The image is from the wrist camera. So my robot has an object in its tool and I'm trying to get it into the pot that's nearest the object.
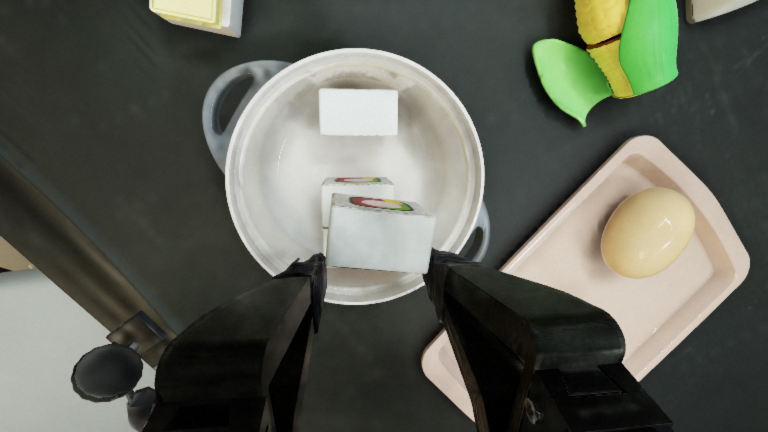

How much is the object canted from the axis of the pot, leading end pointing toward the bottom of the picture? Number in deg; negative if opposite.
2.4

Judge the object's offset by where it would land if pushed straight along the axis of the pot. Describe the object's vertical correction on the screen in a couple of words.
Move it up

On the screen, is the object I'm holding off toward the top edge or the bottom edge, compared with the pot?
bottom

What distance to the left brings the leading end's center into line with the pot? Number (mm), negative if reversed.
4.6

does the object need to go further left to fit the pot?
yes

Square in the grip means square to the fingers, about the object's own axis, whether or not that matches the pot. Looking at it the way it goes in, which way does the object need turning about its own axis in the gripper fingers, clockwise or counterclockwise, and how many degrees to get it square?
7.9° counterclockwise

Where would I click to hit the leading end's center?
(372, 220)

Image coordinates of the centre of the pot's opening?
(360, 187)

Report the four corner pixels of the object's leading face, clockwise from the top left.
(332, 192), (417, 201), (410, 246), (327, 238)

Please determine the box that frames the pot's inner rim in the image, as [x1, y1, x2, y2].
[229, 53, 480, 301]

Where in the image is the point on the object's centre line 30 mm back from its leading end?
(379, 237)

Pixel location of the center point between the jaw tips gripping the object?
(373, 257)

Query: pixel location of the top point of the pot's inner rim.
(358, 51)

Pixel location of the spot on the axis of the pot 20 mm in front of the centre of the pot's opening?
(364, 195)

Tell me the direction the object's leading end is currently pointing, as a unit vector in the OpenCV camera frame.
[-0.12, -0.20, 0.97]

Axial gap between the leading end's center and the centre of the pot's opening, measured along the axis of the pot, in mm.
Can't tell exactly from nearly end-on: probably 0 to 13 mm. A look from the side would help.

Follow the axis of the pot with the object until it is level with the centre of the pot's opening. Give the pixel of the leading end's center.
(371, 216)

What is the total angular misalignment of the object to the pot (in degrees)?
2.5 degrees
